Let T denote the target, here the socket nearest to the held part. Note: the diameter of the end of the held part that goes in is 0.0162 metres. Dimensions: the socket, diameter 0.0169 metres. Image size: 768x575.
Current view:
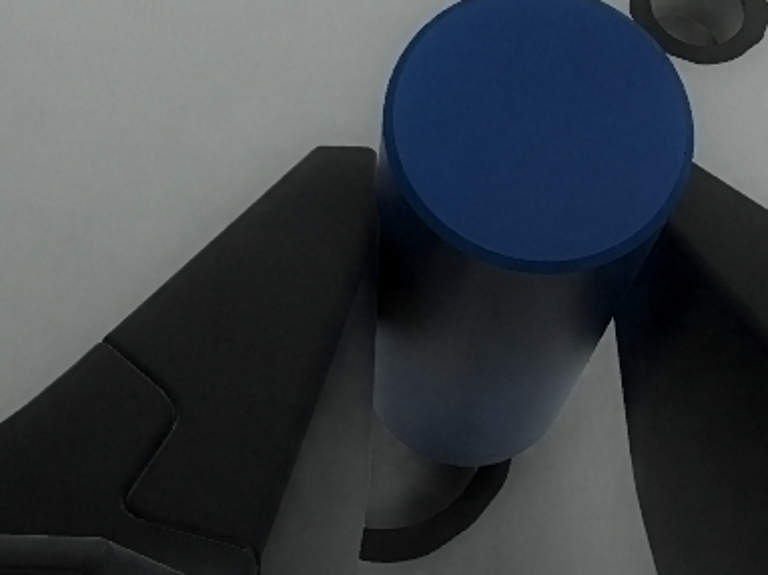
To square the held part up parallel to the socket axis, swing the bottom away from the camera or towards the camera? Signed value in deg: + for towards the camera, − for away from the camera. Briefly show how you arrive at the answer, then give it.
Bottom at (465, 360)
30 mm back along its center line: (501, 238)
If it were straight, that would be at (508, 207)
The difference has a component of 32.0 px towards the camera
At about 14.82 px/mm, that's 32.0 / 14.82 = 2.2 mm
Its rear end leans asin(2.2 / 30) = 4° that way, so its bottom points away from the camera
Final answer: +4
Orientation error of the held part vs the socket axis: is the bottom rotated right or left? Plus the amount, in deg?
0°
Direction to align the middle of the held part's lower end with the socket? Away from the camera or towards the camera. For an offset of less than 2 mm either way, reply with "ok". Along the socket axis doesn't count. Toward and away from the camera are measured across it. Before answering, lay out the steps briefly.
Bottom at (465, 360), socket at (380, 420)
Gap along the axis ≈ 7.5 mm
Pushed straight in, it lands at (456, 390)
Its miss has a component of 47.6 px away from the camera
Scale that way ≈ 12.14 px/mm
Offset = 47.6 / 12.14 = 3.9 mm
Final answer: Towards
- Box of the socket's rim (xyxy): [274, 318, 485, 528]
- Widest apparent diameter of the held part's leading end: 212 px
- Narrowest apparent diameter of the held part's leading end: 203 px
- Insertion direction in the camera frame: [-0.02, 0.52, 0.85]
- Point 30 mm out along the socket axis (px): (401, 286)
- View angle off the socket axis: 17°
